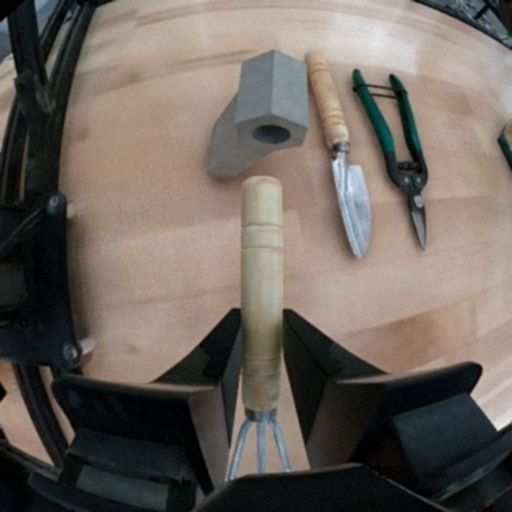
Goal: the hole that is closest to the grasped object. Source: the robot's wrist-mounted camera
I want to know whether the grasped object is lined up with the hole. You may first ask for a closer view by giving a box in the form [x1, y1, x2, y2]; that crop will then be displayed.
[90, 80, 360, 350]
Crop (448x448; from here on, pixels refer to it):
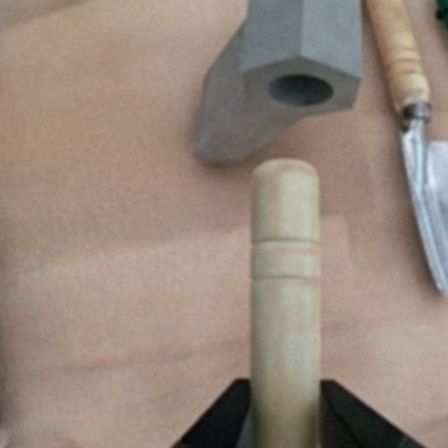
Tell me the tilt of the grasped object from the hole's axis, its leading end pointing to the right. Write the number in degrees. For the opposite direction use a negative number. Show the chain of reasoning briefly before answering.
Leading end at (284, 165)
50 mm back along its center line: (284, 365)
If it were straight, that would be at (272, 365)
The difference has a component of 12.6 px to the right
At about 4.11 px/mm, that's 12.6 / 4.11 = 3.1 mm
Its rear end leans asin(3.1 / 50) = 4° that way, so its leading end points to the left
Final answer: -4
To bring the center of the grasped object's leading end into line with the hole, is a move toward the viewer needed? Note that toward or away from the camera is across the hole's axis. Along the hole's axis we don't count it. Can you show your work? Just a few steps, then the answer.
Leading end at (284, 165), hole at (300, 91)
Gap along the axis ≈ 23.5 mm
Pushed straight in, it lands at (289, 86)
Its miss has a component of 4.0 px toward the viewer
Scale that way ≈ 1.76 px/mm
Offset = 4.0 / 1.76 = 2.3 mm
Final answer: No
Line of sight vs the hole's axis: 60 degrees
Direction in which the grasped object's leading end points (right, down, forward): [0.00, -1.00, 0.05]
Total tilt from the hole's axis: 4 degrees
